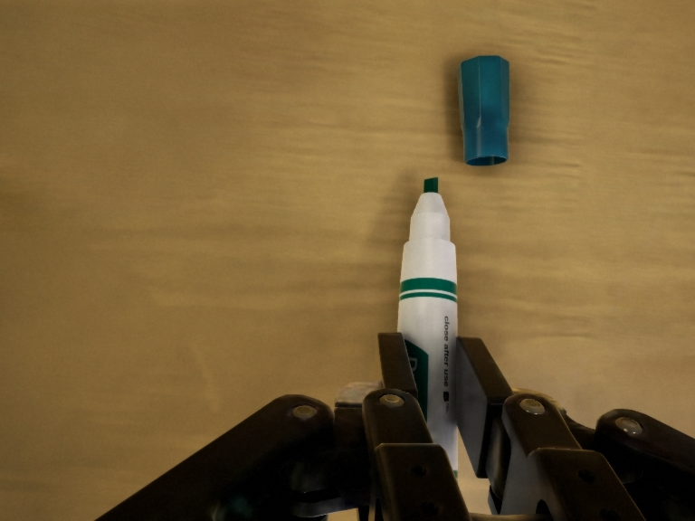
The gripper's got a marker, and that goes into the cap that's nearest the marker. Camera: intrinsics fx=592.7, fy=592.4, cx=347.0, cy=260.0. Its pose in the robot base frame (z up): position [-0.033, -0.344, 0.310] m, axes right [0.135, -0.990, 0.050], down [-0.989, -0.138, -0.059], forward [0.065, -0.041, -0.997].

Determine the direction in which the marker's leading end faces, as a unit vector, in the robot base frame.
[0.97, 0.05, -0.25]

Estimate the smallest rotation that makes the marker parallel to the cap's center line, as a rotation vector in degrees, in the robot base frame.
[2, -13, 6]

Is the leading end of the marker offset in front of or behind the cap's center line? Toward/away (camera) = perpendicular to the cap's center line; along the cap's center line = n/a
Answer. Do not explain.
In front

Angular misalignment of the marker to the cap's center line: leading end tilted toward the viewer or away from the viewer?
Away

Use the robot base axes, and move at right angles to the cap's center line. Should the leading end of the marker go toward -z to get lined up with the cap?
Yes

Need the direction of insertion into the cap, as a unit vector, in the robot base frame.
[0.99, 0.15, -0.01]

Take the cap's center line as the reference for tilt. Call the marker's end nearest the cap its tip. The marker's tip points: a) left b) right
b

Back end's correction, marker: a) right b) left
a

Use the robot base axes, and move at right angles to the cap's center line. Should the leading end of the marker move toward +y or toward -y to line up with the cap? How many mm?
-y, 19.1 mm

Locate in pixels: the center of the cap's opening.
(486, 161)

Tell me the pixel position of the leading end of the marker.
(432, 175)

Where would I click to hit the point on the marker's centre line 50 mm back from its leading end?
(428, 329)

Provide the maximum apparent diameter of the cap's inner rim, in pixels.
40 px

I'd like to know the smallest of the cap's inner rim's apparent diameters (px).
9 px

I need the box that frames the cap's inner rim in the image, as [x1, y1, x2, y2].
[466, 156, 506, 165]

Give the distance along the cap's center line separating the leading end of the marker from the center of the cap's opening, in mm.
5.9 mm

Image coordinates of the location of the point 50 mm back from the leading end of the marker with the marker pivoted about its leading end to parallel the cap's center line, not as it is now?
(437, 332)

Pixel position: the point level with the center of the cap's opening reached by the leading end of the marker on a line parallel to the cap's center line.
(431, 157)
